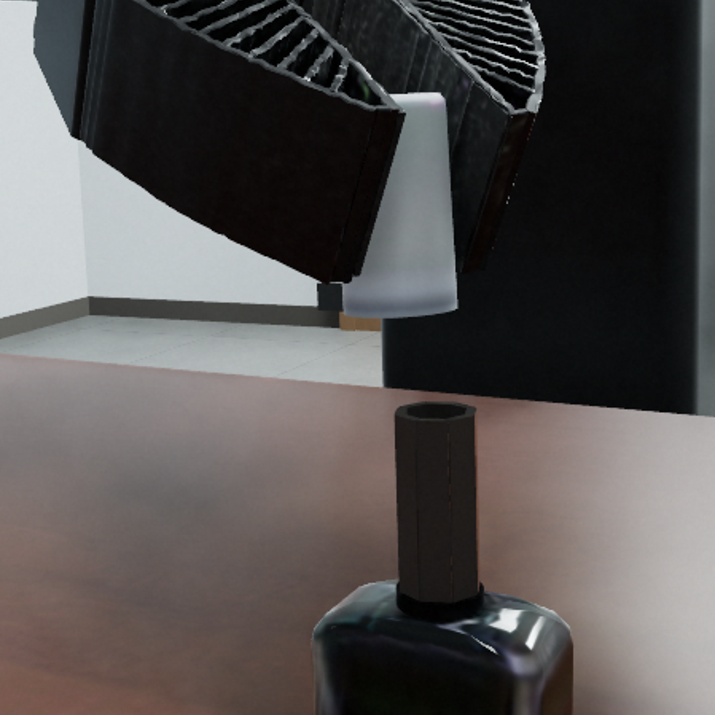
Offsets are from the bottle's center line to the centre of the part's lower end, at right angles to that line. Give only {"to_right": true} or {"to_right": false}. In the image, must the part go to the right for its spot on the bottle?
{"to_right": true}
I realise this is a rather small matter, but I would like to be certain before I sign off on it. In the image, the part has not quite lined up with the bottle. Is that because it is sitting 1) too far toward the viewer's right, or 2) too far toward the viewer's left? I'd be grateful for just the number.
2
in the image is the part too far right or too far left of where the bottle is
too far left
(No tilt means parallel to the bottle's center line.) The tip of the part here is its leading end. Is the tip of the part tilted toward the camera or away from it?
toward
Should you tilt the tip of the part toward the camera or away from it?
away
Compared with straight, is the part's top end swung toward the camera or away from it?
The top end is swung away from the camera.
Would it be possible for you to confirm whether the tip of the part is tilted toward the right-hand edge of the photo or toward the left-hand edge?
It is tilted toward the right-hand edge.
